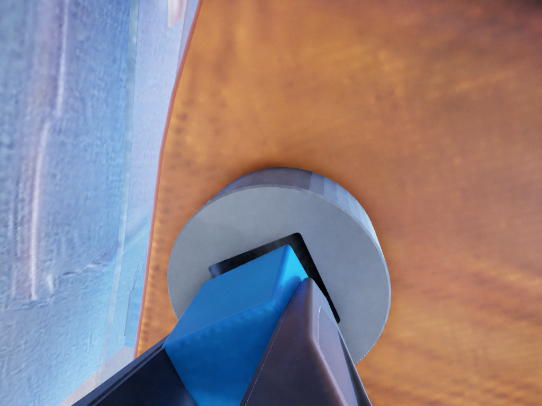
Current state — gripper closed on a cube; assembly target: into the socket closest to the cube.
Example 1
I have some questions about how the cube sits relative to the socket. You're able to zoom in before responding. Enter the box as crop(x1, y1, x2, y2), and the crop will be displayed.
crop(170, 146, 430, 406)
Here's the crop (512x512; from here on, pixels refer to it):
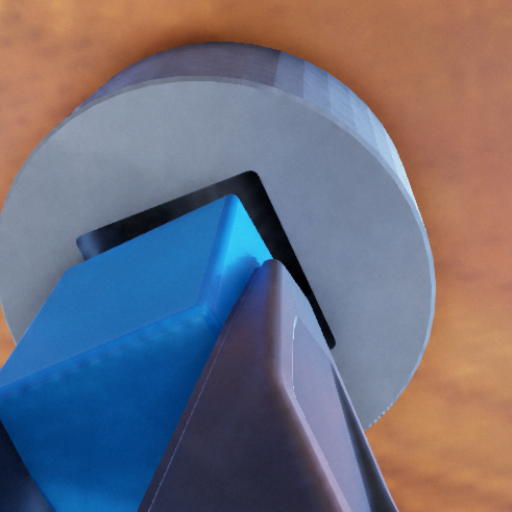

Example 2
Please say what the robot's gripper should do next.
Twist the cube 4 degrees clockwise, as seen from its back end. Move the cube 2 mm nearer to the camera. Then slide it straight in.

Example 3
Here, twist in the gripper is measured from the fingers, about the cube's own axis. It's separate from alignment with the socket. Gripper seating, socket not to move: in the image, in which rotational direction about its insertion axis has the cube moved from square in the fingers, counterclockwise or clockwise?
Counterclockwise

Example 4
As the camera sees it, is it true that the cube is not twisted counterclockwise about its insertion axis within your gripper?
No
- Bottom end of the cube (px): (197, 315)
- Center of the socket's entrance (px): (205, 292)
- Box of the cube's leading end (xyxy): [63, 189, 334, 426]
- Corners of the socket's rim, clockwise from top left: (72, 238), (255, 168), (339, 348), (160, 403)
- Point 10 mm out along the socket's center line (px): (194, 331)
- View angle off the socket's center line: 31 degrees
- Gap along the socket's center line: 3 mm
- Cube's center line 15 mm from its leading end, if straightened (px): (179, 380)
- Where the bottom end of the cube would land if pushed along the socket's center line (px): (199, 305)
